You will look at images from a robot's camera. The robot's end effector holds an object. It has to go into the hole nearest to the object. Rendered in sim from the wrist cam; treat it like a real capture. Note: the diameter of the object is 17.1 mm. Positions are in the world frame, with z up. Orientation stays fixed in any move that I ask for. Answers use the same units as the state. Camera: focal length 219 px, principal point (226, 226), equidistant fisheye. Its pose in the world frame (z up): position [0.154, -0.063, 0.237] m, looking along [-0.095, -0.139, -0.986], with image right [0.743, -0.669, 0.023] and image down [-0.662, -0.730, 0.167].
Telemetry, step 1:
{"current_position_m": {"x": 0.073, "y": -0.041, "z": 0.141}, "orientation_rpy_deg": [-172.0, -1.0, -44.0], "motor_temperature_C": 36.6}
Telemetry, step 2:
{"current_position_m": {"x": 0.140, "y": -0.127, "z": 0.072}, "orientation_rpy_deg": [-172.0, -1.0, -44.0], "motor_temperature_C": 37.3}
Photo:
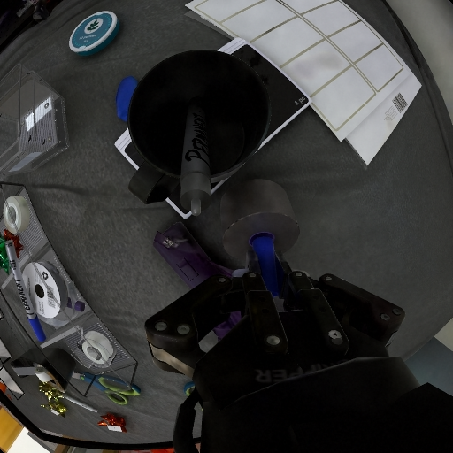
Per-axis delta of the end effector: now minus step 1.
{"x": 0.067, "y": -0.086, "z": -0.069}
